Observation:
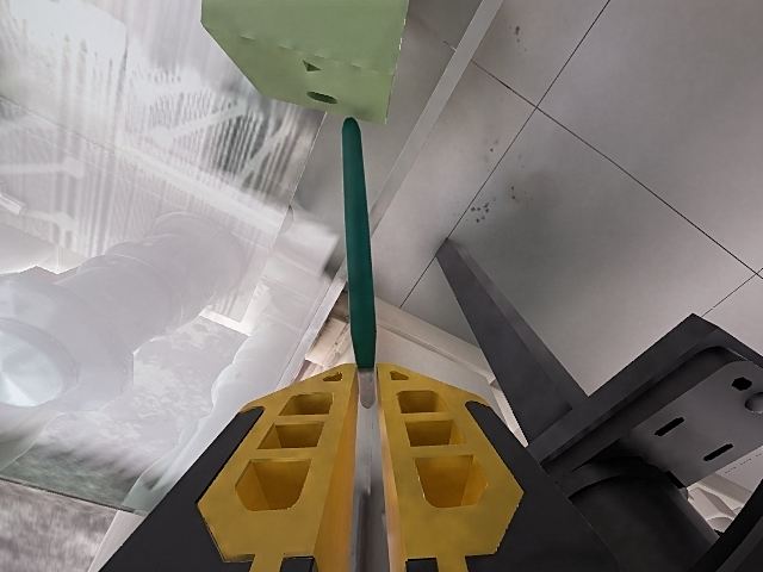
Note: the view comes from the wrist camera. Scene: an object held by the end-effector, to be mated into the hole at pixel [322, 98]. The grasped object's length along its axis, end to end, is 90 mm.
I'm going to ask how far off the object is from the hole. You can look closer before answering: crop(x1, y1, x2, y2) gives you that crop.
crop(240, 80, 430, 270)
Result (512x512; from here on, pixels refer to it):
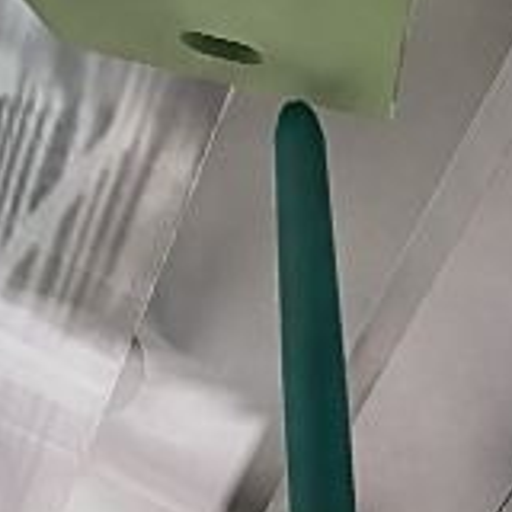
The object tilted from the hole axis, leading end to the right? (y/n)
no
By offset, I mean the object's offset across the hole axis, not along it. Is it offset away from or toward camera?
Away
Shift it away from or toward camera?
Toward
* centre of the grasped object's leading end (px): [296, 104]
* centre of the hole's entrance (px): [222, 48]
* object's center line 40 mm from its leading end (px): [322, 496]
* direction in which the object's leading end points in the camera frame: [-0.05, -0.97, -0.24]
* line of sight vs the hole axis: 71°
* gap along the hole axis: 1.9 mm
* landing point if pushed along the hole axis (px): [300, 83]
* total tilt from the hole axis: 14°
